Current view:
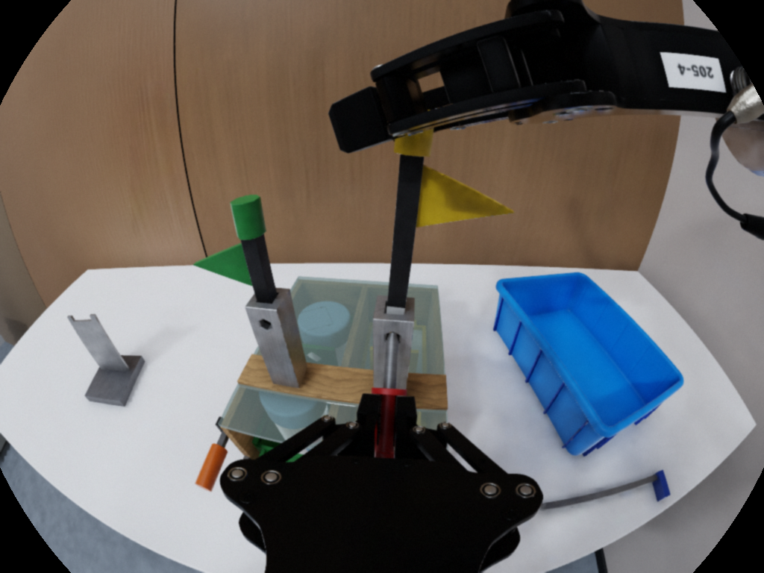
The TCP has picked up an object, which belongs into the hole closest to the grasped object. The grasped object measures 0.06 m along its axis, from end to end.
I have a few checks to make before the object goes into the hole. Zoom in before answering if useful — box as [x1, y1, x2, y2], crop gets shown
[350, 290, 450, 390]
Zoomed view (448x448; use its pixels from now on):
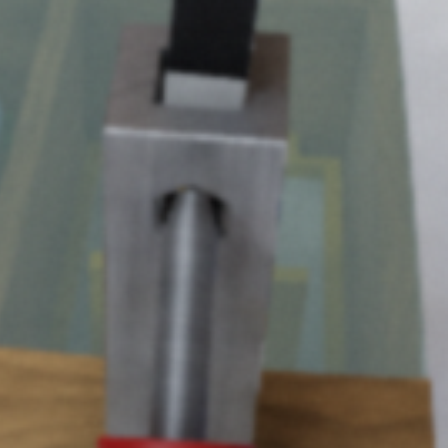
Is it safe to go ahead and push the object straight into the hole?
No. Swing the object's back end 3 degrees left and 35 degrees to the near side, pivoting on its leading end. Move the object 6.6 mm to the far side. Then guide it straight in.
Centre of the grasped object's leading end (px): (192, 190)
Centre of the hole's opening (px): (190, 215)
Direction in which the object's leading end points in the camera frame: [0.07, -0.93, 0.35]
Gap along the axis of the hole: 2.8 mm
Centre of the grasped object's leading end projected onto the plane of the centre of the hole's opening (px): (194, 173)
